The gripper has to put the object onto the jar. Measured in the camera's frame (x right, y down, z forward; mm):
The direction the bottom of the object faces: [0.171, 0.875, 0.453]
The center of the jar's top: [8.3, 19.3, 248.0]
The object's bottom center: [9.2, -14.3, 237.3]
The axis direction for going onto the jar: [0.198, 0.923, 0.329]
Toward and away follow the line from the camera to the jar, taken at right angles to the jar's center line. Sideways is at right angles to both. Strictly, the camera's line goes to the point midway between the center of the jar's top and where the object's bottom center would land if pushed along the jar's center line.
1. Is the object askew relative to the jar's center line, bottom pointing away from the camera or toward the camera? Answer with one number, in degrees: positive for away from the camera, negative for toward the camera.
8
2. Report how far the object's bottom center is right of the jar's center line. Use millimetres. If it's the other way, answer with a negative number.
7.9
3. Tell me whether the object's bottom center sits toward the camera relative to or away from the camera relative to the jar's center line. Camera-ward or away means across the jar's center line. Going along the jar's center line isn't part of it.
Away
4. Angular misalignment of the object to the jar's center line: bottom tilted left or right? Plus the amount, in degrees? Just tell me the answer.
Left, 1°
